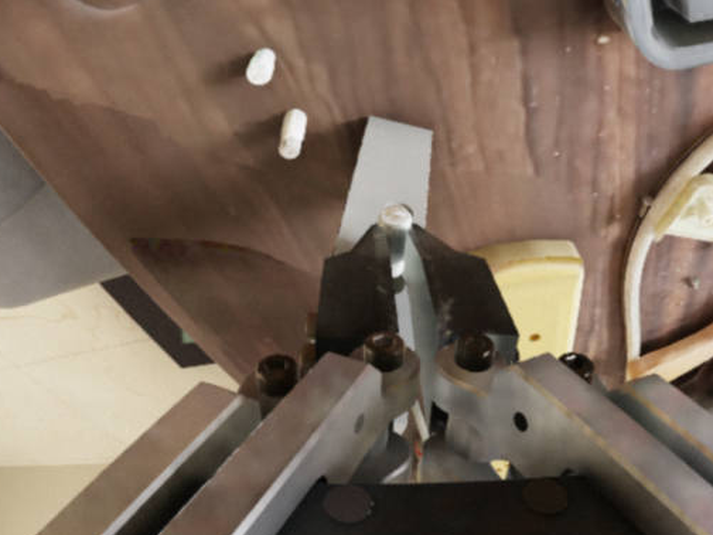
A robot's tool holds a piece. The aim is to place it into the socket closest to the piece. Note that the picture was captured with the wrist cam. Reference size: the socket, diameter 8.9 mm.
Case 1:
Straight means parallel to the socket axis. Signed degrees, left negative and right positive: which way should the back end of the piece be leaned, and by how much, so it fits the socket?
+9°
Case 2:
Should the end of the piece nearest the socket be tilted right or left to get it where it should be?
left
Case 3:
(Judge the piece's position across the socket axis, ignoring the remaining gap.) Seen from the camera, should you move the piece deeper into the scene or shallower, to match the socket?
Shallower
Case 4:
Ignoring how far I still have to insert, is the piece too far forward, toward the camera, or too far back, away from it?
It's too far back.
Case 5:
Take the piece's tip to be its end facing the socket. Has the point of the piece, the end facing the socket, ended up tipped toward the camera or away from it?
Away from it
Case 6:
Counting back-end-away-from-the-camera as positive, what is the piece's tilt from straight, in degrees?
-3 degrees
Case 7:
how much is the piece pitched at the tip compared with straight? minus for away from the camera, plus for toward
-3°
